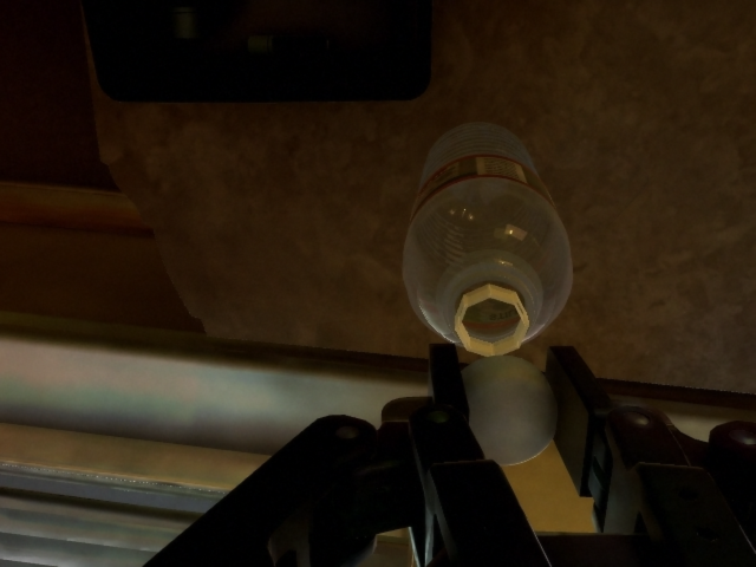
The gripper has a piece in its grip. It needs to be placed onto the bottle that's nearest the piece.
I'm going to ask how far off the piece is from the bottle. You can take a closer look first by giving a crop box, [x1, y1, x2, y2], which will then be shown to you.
[380, 260, 600, 480]
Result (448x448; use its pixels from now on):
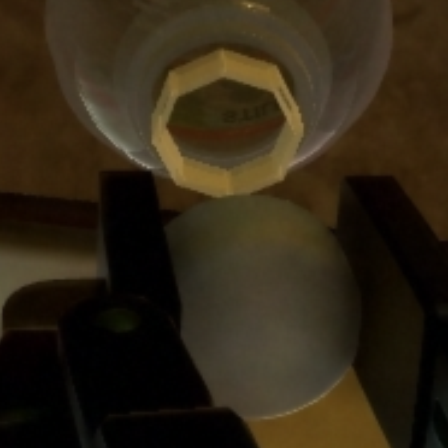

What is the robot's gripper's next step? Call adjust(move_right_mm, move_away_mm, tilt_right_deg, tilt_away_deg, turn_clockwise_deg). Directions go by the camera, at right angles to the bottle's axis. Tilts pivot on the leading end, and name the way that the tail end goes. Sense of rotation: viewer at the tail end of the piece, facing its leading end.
adjust(0.0, -6.3, -6, 5, 0)
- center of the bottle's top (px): [227, 136]
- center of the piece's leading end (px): [242, 289]
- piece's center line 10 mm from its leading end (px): [254, 328]
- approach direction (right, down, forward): [0.12, -0.41, 0.90]
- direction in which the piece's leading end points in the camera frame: [0.03, -0.32, 0.95]
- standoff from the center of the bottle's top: 31 mm
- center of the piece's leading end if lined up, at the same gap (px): [238, 248]
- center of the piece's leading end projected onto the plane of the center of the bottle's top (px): [230, 172]
